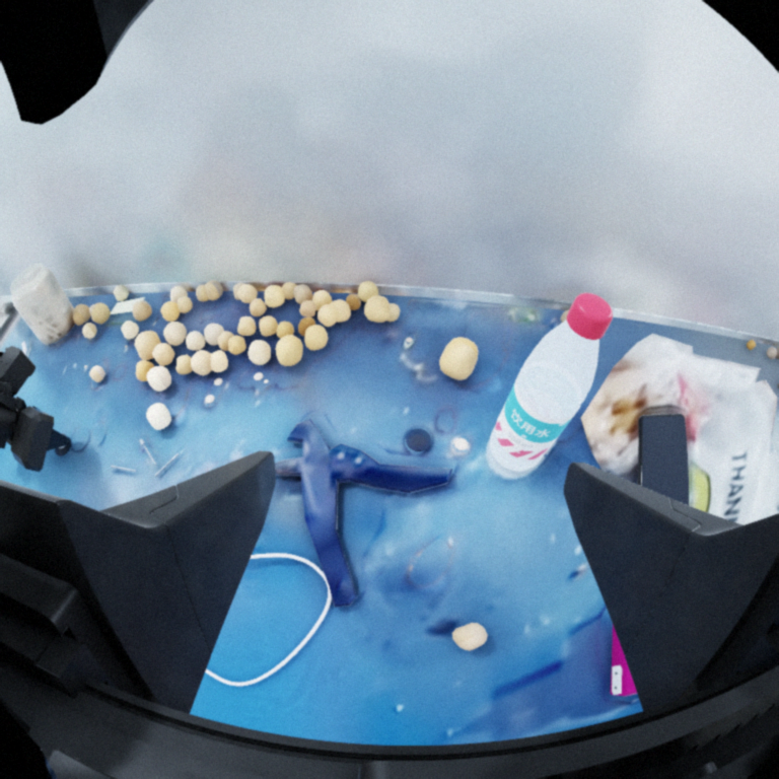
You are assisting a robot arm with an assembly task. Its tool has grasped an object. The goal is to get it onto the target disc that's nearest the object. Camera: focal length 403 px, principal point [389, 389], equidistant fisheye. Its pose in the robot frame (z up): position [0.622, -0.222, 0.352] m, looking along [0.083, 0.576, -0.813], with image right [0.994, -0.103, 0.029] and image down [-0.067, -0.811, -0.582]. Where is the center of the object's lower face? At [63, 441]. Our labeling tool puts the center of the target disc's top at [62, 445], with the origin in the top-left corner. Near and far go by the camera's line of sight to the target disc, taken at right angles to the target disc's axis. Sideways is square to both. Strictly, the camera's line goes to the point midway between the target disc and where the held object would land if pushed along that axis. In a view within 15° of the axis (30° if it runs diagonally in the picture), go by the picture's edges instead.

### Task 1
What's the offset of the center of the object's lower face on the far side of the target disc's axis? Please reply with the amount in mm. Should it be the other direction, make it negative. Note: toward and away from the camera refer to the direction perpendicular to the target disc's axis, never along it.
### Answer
-1.3
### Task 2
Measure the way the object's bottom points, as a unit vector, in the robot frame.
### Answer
[0.15, 0.01, -0.99]
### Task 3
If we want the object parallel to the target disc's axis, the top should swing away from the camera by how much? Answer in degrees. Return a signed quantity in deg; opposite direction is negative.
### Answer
-8
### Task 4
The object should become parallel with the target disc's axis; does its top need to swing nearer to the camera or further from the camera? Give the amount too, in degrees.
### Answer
nearer, 8°
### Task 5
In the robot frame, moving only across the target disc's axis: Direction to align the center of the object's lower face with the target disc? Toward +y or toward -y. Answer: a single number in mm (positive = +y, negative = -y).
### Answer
-3.3
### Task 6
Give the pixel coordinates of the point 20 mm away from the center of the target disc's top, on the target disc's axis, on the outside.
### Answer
[54, 438]
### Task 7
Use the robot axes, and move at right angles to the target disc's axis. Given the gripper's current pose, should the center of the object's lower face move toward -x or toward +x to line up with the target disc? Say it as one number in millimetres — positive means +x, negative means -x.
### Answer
-3.4
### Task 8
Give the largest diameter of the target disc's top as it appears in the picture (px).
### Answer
21 px
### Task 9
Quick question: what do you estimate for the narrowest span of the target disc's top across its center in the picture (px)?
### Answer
14 px
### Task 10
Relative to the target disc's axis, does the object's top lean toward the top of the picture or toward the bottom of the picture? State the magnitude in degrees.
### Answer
down, 5°
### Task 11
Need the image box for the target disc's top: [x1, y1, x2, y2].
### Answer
[54, 436, 70, 455]
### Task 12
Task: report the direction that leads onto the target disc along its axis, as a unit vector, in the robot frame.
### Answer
[0.00, 0.00, -1.00]
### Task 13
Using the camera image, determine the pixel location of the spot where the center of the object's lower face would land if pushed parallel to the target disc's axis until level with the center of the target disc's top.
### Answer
[64, 443]
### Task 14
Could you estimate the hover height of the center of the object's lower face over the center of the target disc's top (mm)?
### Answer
4.3 mm
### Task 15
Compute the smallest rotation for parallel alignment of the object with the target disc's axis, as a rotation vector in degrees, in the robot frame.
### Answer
[0, 9, 0]
